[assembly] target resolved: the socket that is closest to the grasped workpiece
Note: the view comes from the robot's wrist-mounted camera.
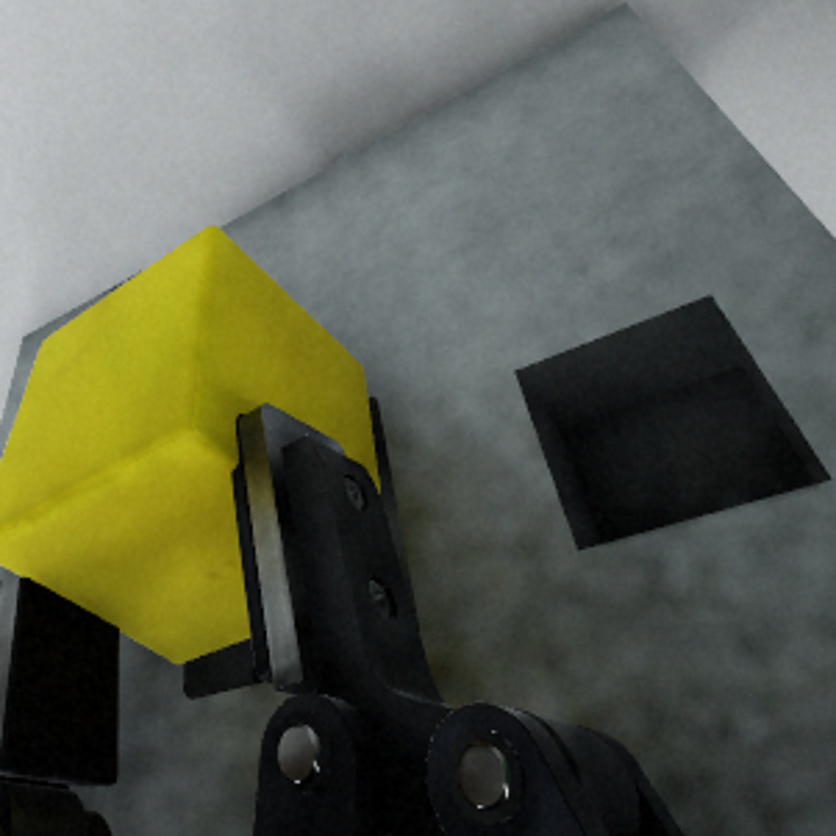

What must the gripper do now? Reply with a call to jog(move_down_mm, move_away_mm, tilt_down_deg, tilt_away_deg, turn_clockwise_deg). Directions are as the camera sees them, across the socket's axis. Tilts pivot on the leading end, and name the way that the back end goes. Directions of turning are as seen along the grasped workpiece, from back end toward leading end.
jog(3.9, 0.1, 1, -8, 1)
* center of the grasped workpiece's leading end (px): [277, 509]
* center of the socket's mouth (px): [285, 539]
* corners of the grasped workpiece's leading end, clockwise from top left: [197, 456], [367, 366], [397, 588], [176, 670]
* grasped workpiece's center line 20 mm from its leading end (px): [211, 459]
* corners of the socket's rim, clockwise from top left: [191, 468], [376, 392], [422, 642], [182, 703]
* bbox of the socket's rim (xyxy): [182, 392, 422, 703]
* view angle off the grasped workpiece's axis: 50 degrees
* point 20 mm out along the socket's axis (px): [227, 499]
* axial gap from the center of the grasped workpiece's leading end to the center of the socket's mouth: 7 mm
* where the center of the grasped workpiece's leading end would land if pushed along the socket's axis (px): [295, 522]
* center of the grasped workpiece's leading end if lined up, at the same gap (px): [266, 526]
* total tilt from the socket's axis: 8 degrees
